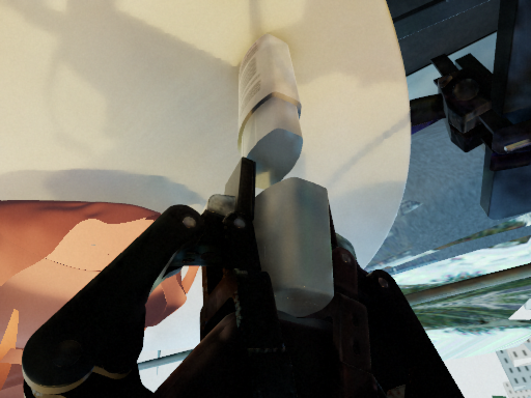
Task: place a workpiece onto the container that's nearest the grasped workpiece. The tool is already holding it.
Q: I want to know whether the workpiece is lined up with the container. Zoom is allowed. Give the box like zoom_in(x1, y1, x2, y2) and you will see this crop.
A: zoom_in(110, 50, 430, 370)
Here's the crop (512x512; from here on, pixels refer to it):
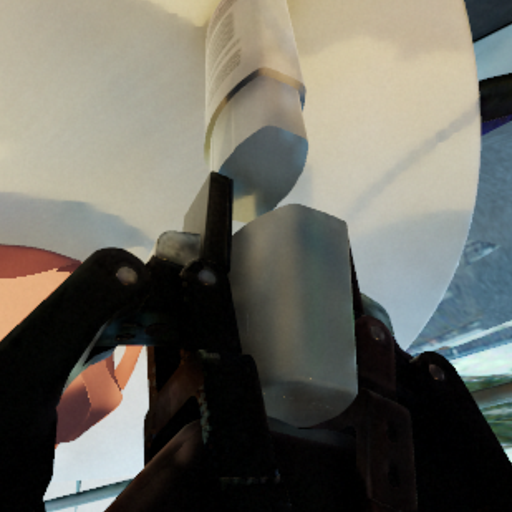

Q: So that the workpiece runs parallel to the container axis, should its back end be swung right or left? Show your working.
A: Leading end at x=276, y=253
30 mm back along its center line: x=274, y=357
If it were straight, that would be at x=286, y=350
The difference has a component of 12.7 px left
At about 4.14 px/mm, that's 12.7 / 4.14 = 3.1 mm
Its back end leans asin(3.1 / 30) = 6° that way, so its leading end points right
Answer: Right

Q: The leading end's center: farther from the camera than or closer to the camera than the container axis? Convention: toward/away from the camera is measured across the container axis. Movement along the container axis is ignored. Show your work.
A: Leading end at x=276, y=253, container at x=256, y=179
Gap along the axis ≈ 27.7 mm
Pushed straight on, it lands at x=269, y=185
Its miss has a component of 7.0 px farther from the camera
Scale that way ≈ 2.36 px/mm
Offset = 7.0 / 2.36 = 3.0 mm
Answer: Farther

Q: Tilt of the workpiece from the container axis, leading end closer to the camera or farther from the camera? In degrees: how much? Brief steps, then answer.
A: If it were straight, the workpiece would be seen about 51° from end-on
It's seen about 58° from end-on
Its back end leans 58 - 51 = 7° farther from the camera, so its leading end points closer to the camera
Answer: 7° closer
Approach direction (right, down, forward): [-0.04, -0.75, 0.66]
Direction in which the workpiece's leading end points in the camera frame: [0.05, -0.83, 0.56]
